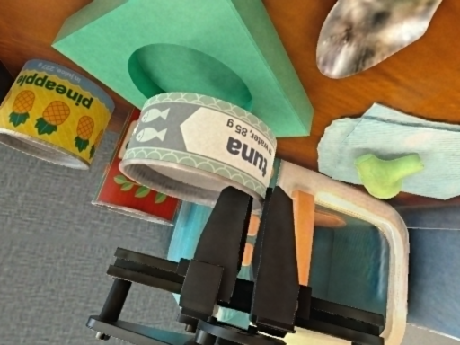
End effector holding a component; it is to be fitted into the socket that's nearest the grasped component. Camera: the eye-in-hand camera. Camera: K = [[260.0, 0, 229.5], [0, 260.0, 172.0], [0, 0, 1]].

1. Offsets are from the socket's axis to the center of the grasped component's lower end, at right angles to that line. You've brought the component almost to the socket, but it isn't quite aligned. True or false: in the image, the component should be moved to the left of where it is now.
True

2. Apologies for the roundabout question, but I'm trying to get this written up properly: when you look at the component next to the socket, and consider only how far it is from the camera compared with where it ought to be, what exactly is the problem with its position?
It's too close to the camera

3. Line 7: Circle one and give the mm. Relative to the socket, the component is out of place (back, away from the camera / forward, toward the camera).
Forward, toward the camera, 9 mm

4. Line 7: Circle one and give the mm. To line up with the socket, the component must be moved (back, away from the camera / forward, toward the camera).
Back, away from the camera, 9 mm
